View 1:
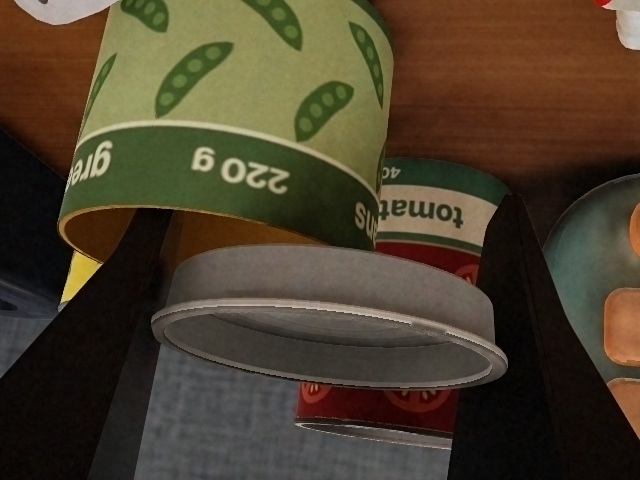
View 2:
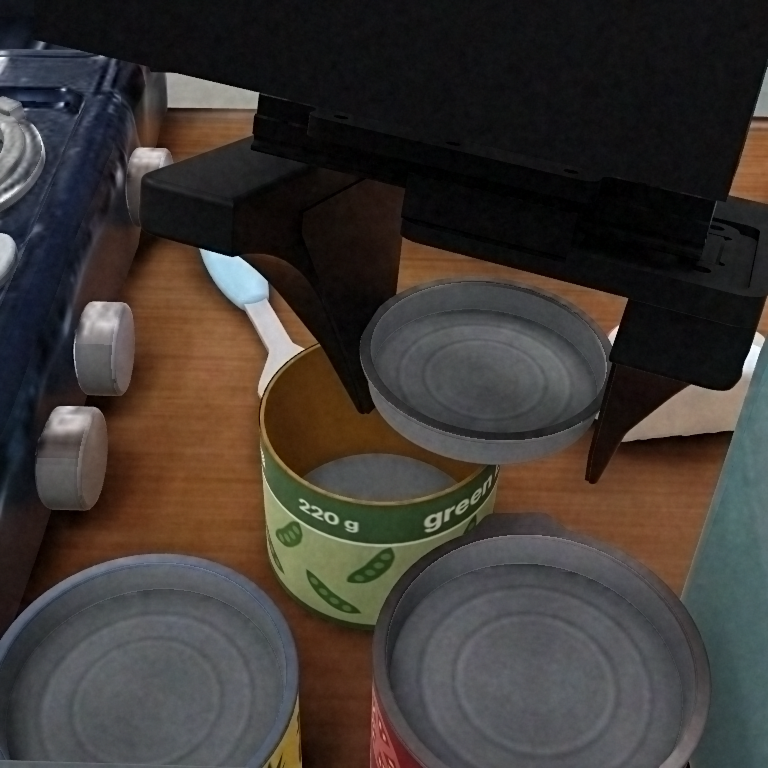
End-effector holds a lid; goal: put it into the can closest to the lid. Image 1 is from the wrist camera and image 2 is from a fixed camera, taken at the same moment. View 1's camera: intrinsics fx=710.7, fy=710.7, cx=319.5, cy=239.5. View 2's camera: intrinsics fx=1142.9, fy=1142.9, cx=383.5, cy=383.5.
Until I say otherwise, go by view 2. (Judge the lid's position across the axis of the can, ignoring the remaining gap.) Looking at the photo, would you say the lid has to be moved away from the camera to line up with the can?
No
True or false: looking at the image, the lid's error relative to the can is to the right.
True
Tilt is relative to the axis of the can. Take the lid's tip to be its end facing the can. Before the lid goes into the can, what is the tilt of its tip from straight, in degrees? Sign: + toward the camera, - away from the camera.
+3°
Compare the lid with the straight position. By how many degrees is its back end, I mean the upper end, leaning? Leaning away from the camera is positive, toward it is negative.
+3°
